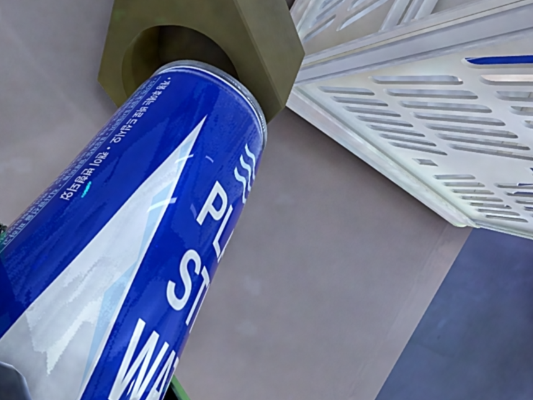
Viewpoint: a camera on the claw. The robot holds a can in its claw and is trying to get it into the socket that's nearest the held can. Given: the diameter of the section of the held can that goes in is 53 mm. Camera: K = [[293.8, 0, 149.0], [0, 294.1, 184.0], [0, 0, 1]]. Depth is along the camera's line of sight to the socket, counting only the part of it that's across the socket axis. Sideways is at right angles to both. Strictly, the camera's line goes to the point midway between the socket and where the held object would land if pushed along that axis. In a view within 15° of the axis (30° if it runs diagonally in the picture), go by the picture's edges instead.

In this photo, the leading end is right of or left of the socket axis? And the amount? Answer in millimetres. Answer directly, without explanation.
Right, 15 mm

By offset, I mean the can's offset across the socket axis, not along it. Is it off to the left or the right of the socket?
right

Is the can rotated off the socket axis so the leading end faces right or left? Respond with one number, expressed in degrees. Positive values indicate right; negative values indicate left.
1

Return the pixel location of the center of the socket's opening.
(177, 92)

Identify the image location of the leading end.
(199, 124)

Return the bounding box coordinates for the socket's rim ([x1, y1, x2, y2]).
[121, 24, 241, 143]

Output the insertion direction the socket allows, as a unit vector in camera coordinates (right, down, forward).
[0.46, -0.70, 0.54]

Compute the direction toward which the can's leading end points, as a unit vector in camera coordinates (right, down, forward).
[0.48, -0.70, 0.54]

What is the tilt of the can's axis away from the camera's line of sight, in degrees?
43°

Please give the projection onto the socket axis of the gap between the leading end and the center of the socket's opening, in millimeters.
14 mm

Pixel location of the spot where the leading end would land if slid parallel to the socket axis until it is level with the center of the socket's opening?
(211, 104)

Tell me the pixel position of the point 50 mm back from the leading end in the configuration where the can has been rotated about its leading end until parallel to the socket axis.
(136, 225)
